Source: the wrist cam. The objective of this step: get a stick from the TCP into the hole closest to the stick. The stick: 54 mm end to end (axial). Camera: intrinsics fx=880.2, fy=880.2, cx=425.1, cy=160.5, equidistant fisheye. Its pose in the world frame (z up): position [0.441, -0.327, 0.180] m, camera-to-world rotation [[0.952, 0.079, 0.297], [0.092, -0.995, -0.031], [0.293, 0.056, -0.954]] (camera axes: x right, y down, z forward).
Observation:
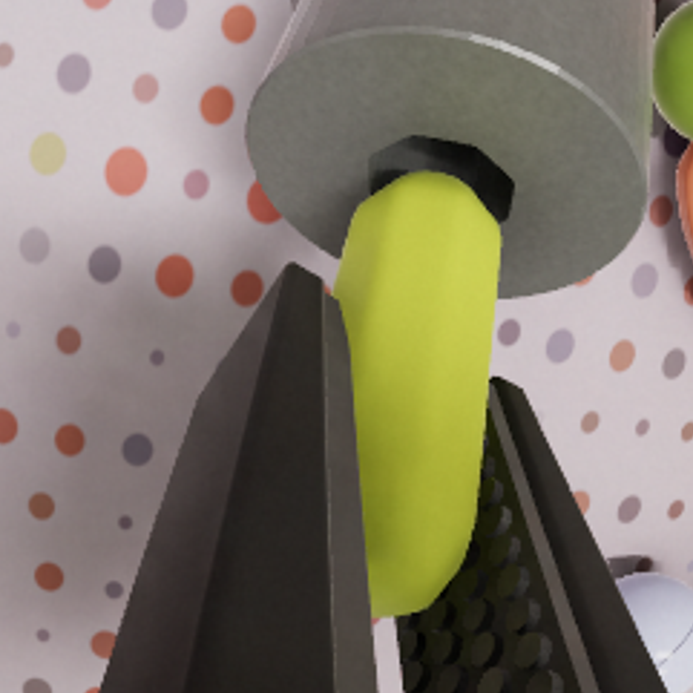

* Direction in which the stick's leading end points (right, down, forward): [0.12, -0.59, 0.80]
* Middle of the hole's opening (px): [440, 188]
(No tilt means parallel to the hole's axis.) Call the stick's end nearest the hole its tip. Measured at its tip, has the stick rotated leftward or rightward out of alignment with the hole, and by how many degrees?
Leftward, 2°
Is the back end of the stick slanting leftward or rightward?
It slants rightward.
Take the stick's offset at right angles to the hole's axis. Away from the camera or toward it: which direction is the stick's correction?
Toward the camera.
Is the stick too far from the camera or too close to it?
Too far from the camera, by 2 mm.
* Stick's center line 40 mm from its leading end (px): [383, 469]
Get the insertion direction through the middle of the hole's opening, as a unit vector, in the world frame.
[0.32, 0.74, -0.59]
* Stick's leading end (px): [431, 207]
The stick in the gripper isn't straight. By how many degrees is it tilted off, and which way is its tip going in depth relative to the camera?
13°, tip away from the camera
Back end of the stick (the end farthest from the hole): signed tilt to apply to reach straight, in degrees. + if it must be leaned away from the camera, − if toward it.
13°
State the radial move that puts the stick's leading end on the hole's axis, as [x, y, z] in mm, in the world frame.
[0.2, 1.0, 1.3]
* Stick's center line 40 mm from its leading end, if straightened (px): [356, 502]
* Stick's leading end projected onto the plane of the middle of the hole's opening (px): [434, 194]
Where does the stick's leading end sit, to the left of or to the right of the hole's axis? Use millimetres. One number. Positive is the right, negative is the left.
0
